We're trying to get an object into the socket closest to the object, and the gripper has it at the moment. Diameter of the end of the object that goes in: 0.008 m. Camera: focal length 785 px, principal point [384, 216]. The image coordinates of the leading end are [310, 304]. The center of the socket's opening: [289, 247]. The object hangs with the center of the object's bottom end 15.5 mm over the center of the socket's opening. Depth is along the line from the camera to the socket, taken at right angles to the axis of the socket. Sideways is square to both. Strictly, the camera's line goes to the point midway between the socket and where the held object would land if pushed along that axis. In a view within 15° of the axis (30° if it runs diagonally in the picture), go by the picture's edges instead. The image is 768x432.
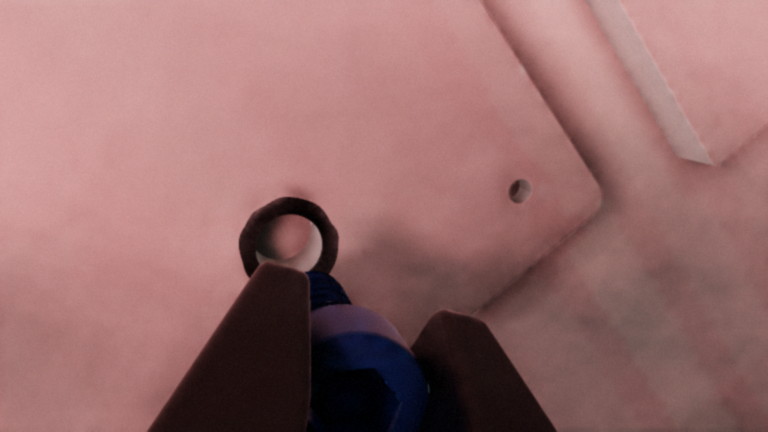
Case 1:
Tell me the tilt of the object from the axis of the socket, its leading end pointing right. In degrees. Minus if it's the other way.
+1
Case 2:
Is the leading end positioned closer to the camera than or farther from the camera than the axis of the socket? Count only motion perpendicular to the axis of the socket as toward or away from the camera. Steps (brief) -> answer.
Leading end at [310, 304], socket at [289, 247]
Gap along the axis ≈ 15.5 mm
Pushed straight in, it lands at [290, 266]
Its miss has a component of 17.1 px farther from the camera
Scale that way ≈ 7.33 px/mm
Offset = 17.1 / 7.33 = 2.3 mm
So: Farther
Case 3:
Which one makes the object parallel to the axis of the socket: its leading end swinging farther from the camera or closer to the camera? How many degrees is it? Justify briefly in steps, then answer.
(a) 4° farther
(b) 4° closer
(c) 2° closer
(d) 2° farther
If it were straight, the object would be seen about 21° from end-on
It's seen about 19° from end-on
Its back end leans 21 - 19 = 2° closer to the camera, so its leading end points farther from the camera
So: c
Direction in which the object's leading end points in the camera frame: [-0.21, -0.19, 0.96]
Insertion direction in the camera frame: [-0.25, -0.21, 0.94]
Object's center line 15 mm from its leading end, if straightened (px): [336, 355]
